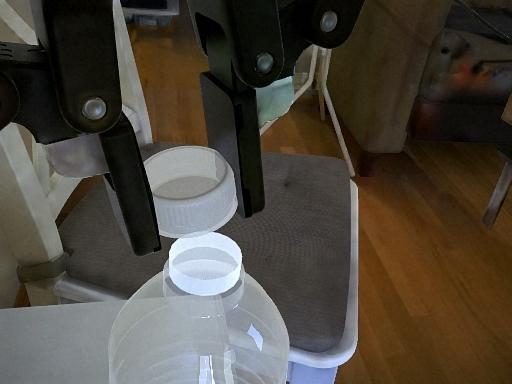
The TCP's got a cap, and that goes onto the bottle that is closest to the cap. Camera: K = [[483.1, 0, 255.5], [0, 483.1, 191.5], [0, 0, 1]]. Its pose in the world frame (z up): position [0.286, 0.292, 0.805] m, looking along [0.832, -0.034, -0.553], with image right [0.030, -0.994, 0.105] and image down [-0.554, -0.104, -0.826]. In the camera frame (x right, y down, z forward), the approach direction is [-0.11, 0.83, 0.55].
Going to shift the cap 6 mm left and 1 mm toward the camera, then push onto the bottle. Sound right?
Not yet. That move goes the wrong way. Tilt the cap's back end 8° right and 5° away from the camera, pivoting on its lower end. Shift the cap 6 mm right and 1 mm toward the camera. Then guide it straight on.

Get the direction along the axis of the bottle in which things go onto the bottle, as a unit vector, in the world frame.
[0.00, 0.00, -1.00]

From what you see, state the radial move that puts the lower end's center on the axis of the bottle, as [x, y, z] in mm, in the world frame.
[-0.9, -5.7, 0.0]

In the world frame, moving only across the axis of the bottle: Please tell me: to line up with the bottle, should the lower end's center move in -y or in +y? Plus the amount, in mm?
-y, 6 mm

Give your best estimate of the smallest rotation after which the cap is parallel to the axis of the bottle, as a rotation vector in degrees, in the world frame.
[8, 6, 0]
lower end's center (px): (188, 203)
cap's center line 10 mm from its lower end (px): (184, 175)
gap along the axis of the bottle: 17 mm
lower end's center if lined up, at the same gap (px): (208, 207)
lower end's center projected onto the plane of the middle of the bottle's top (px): (187, 249)
